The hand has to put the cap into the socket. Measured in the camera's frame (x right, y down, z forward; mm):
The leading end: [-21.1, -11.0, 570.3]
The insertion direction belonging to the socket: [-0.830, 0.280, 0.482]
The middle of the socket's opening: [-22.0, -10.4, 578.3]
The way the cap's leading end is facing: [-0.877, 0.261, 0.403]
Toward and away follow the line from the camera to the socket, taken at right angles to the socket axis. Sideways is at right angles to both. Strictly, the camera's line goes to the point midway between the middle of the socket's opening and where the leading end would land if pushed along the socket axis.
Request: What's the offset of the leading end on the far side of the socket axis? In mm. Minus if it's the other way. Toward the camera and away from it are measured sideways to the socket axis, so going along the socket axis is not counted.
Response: -6.5
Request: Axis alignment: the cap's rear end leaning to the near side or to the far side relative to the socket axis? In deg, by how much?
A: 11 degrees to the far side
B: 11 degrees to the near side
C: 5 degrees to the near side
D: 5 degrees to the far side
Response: D
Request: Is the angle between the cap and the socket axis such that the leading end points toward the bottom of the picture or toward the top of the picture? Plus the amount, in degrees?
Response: up, 2 degrees
